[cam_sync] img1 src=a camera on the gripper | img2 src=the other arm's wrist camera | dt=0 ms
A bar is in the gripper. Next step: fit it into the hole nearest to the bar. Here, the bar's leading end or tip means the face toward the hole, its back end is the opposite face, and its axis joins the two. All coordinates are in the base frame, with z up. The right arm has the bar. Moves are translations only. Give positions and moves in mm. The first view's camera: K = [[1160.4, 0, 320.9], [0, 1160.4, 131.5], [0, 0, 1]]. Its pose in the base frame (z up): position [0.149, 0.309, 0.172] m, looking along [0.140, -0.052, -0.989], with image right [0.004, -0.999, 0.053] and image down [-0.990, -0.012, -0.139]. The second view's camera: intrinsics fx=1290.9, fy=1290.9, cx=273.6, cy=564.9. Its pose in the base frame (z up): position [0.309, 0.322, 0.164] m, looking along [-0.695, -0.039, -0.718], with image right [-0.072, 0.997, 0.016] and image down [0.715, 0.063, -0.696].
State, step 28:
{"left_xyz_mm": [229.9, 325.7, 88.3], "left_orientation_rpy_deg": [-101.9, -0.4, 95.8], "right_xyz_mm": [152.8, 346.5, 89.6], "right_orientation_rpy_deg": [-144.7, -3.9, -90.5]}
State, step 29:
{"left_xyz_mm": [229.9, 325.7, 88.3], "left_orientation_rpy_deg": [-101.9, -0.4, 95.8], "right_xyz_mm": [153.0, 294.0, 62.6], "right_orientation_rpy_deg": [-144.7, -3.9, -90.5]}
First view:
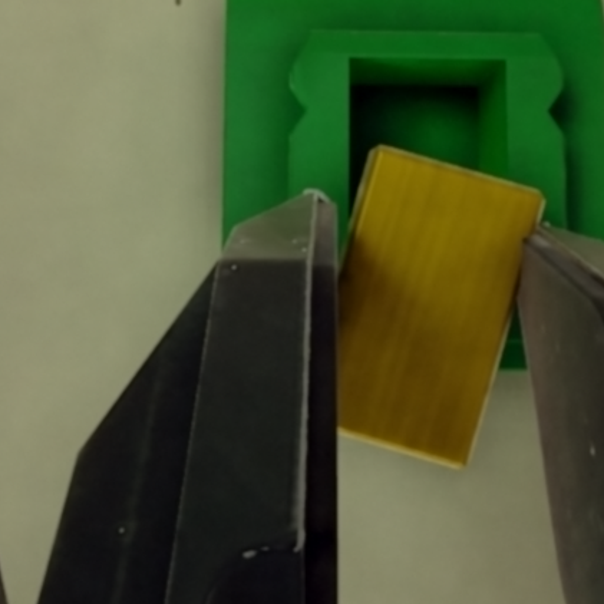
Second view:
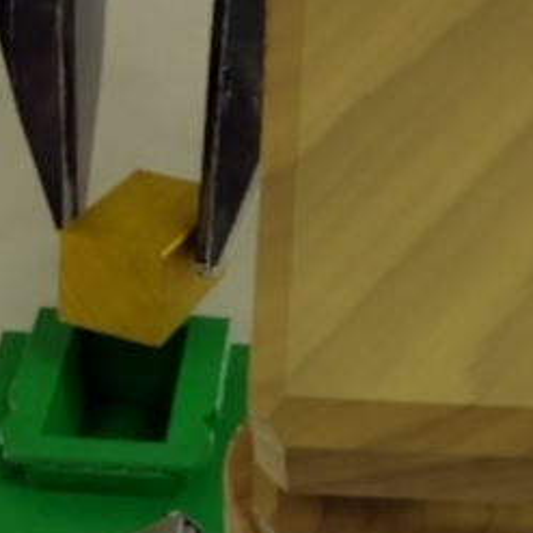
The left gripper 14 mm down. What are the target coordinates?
[229.9, 325.7, 74.3]
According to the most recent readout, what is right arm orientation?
[-144.7, -3.9, -90.5]
